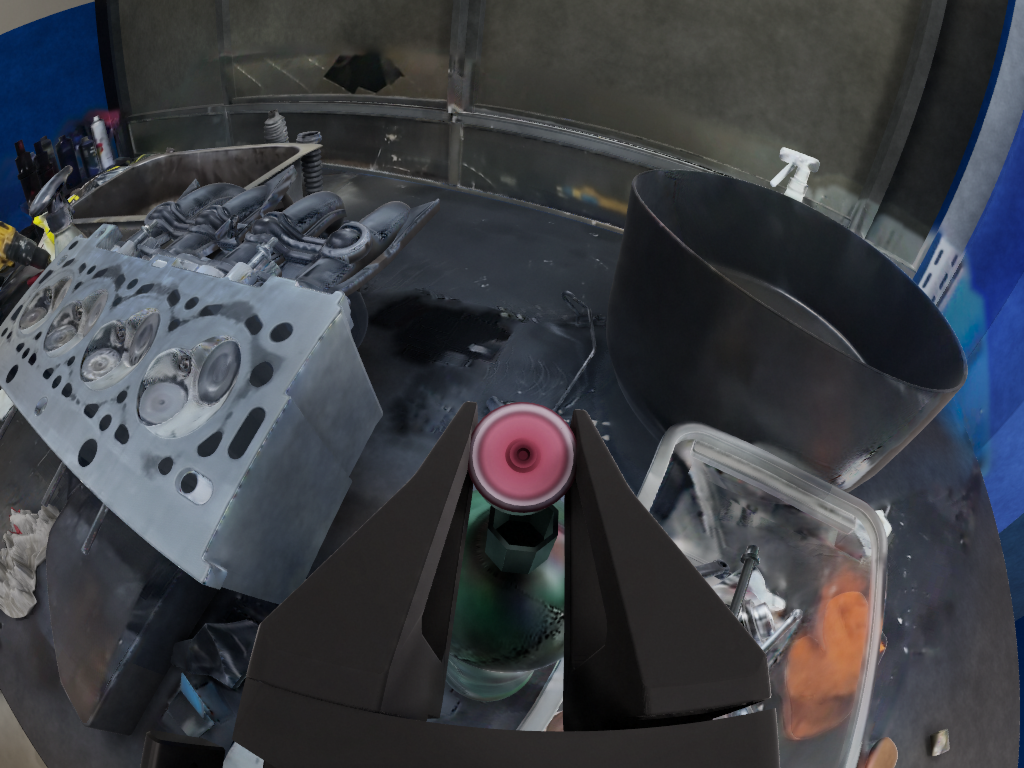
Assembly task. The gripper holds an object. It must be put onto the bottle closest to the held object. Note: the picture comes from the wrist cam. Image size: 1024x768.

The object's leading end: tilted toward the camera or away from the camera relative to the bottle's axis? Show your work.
Leading end at (520, 467)
20 mm back along its center line: (523, 455)
If it were straight, that would be at (530, 419)
The difference has a component of 30.6 px toward the camera
At about 3.45 px/mm, that's 30.6 / 3.45 = 8.9 mm
Its back end leans asin(8.9 / 20) = 26° that way, so its leading end points away from the camera
Answer: Away

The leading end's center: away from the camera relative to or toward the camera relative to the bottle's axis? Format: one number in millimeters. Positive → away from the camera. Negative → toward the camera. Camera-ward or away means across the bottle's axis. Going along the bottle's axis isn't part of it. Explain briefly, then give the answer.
Leading end at (520, 467), bottle at (524, 519)
Gap along the axis ≈ 10.8 mm
Pushed straight on, it lands at (516, 488)
Its miss has a component of 28.6 px away from the camera
Scale that way ≈ 3.08 px/mm
Offset = 28.6 / 3.08 = 9.3 mm
Answer: 9.3

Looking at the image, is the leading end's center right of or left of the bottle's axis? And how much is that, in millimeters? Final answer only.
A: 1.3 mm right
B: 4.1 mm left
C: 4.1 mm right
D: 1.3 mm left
B
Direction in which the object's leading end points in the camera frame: [-0.01, 0.32, 0.95]
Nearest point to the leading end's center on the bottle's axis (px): (529, 500)
